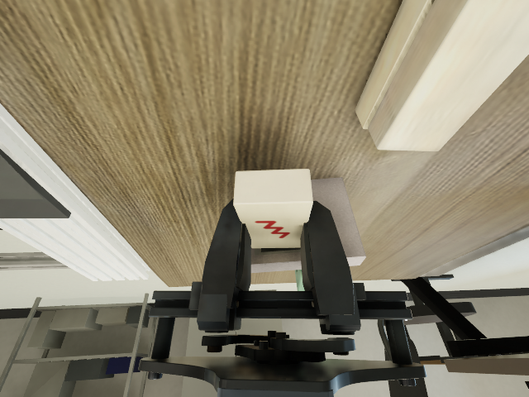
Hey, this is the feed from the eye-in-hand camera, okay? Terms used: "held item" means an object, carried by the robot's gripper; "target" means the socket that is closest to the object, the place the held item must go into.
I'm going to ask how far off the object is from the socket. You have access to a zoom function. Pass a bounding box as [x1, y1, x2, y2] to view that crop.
[220, 140, 350, 270]
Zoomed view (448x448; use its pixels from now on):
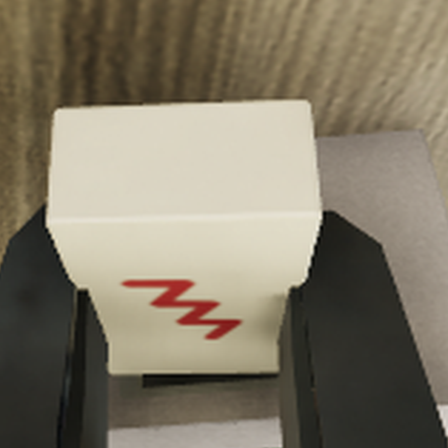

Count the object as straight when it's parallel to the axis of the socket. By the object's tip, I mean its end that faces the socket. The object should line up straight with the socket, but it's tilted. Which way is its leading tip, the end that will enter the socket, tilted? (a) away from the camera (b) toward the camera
a

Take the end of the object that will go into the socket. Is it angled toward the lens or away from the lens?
Away from the lens

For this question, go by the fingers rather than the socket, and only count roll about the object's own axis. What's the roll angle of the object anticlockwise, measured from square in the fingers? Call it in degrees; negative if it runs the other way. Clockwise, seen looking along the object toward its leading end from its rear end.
1

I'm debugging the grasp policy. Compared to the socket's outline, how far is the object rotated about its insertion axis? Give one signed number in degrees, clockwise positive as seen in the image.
3°
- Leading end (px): (194, 332)
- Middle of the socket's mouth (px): (225, 336)
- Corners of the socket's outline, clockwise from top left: (134, 301), (307, 288), (322, 374), (138, 388)
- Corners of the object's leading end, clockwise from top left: (110, 293), (277, 289), (283, 373), (108, 376)
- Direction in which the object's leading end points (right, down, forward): [0.06, 0.45, 0.89]
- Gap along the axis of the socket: 2.0 mm
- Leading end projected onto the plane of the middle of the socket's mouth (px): (195, 337)
